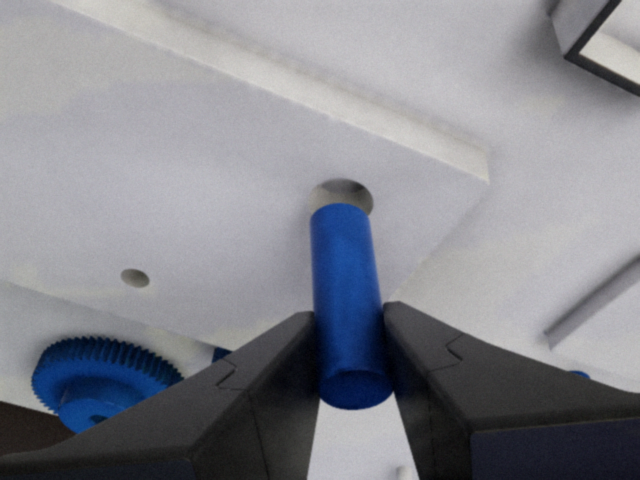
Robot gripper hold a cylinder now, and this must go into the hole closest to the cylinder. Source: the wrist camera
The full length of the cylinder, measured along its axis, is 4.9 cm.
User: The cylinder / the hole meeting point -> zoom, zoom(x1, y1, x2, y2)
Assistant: zoom(190, 110, 490, 410)
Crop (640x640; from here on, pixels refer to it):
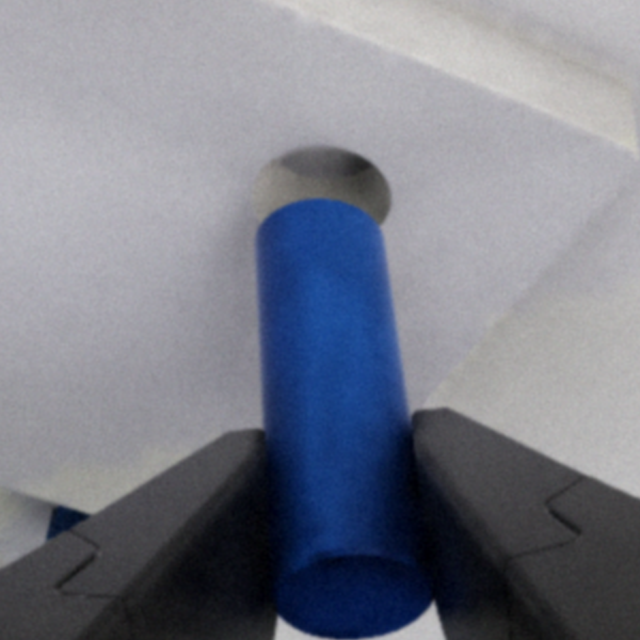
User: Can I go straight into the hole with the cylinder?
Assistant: No. Swing the cylinder's rear end 6° left, pivoting on its leading end. Move the cylinder 1.9 mm to the far side. Then push it straight in.
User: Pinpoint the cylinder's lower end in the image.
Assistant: (319, 243)
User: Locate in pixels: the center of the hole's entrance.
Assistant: (320, 200)
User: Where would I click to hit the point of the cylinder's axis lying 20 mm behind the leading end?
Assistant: (330, 368)
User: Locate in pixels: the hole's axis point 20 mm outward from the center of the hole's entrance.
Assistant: (313, 316)
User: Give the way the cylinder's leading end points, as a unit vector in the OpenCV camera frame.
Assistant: [-0.04, -0.70, 0.71]
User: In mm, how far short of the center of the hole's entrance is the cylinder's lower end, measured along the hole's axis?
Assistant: 9.8 mm
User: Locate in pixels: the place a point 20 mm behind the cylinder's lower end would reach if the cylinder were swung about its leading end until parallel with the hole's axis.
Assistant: (310, 369)
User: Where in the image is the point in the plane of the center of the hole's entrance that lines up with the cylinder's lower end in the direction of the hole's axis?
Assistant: (322, 188)
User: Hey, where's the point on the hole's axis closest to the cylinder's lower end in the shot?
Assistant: (317, 254)
